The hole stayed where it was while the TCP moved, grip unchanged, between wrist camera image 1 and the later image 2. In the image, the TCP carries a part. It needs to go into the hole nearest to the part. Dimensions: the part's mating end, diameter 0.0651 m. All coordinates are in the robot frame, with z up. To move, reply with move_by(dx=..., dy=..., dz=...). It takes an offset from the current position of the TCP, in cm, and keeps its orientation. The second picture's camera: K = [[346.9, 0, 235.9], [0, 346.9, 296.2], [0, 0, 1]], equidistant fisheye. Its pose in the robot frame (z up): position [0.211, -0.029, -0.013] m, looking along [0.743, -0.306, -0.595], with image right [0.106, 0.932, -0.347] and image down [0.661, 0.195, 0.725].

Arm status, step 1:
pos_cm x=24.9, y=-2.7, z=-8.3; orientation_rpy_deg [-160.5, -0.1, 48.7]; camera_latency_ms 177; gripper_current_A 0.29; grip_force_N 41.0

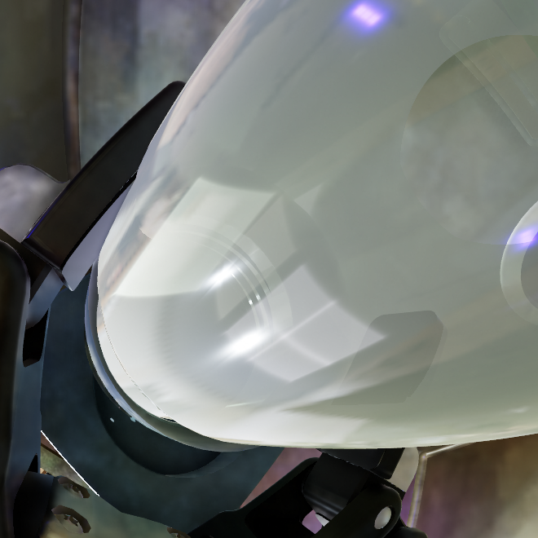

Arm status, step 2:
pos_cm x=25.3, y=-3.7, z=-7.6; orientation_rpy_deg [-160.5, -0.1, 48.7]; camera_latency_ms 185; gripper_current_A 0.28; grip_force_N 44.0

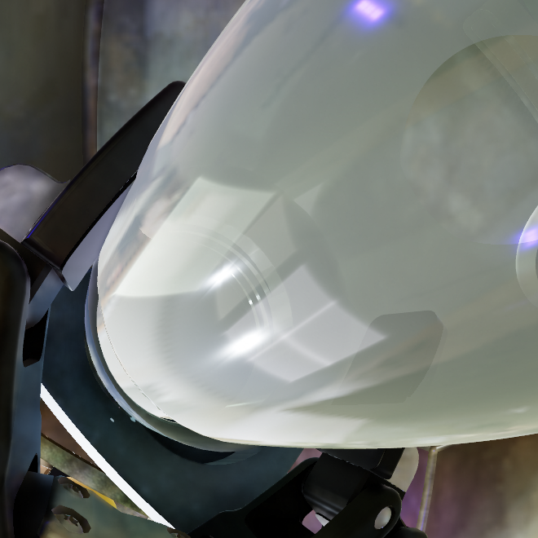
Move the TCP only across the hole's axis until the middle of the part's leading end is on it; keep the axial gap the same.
move_by(dx=1.1, dy=1.4, dz=0.1)
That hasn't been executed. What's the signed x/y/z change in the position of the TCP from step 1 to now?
x=0.4, y=-1.0, z=0.7
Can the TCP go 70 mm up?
move_by(dx=0.0, dy=0.0, dz=7.0)
